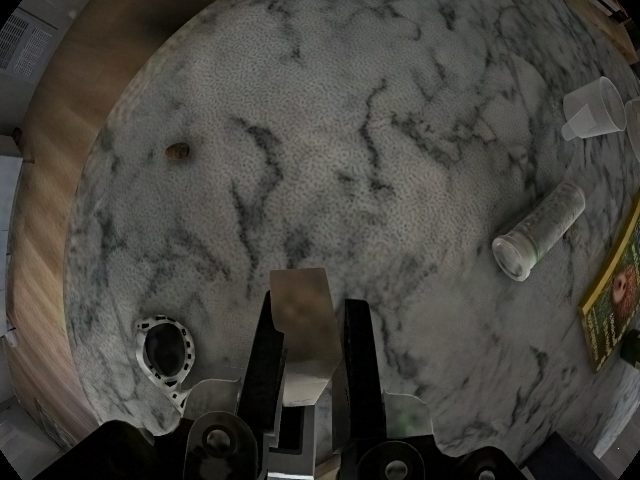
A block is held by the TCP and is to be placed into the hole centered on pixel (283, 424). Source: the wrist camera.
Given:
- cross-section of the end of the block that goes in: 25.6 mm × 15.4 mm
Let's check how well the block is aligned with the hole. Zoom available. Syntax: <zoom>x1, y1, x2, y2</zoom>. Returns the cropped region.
<zoom>100, 120, 460, 480</zoom>
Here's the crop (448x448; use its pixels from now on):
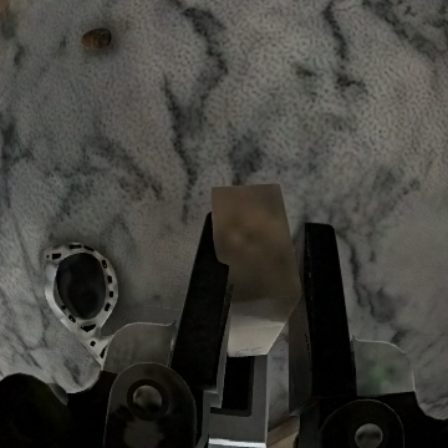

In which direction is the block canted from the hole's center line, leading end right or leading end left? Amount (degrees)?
left, 0.2 degrees

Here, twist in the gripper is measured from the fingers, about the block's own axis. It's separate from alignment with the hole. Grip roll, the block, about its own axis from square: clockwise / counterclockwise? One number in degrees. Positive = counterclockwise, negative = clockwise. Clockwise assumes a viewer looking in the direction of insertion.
11.8

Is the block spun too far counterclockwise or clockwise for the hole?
Counterclockwise

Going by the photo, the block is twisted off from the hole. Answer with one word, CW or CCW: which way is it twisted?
CCW

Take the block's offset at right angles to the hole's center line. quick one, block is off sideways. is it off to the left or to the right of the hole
to the right

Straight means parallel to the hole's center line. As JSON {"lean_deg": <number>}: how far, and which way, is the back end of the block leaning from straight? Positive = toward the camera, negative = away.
{"lean_deg": 13.1}

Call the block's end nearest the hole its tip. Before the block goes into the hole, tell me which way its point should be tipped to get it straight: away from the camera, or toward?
Toward

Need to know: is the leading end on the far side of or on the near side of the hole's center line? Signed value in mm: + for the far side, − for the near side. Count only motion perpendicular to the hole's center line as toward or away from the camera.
15.6
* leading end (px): (243, 325)
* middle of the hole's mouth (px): (228, 378)
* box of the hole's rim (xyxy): [204, 347, 250, 410]
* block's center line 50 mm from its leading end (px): (242, 286)
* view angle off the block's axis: 11.7 degrees
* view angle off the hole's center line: 16.4 degrees
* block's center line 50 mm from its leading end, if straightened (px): (231, 249)
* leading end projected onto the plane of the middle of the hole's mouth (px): (246, 339)
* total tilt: 13.1 degrees
